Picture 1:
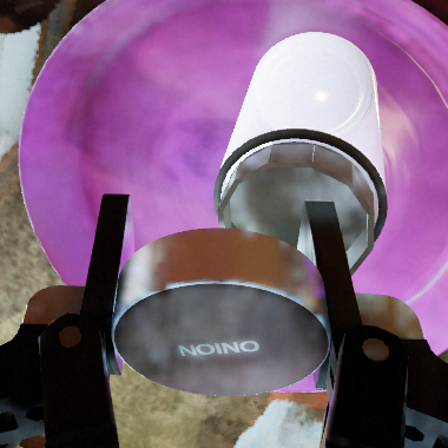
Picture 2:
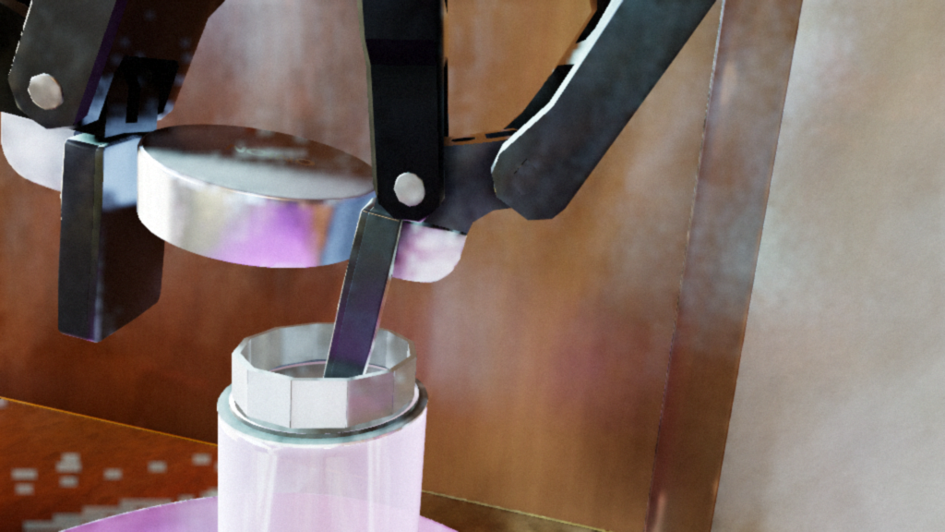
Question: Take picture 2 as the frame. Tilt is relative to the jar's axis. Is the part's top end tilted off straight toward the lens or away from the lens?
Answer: Toward the lens, 17 degrees.
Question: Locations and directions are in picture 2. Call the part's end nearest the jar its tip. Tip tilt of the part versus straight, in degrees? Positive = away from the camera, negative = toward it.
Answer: +17°
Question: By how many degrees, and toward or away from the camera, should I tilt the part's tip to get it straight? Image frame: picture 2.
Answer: 17 degrees, toward the camera.
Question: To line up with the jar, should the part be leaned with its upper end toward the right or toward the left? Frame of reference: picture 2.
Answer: Its upper end should be leaned toward the left.
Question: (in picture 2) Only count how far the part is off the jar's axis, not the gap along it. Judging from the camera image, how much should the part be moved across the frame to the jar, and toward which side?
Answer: 13.1 mm toward the right
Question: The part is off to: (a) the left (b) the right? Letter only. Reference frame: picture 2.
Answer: a
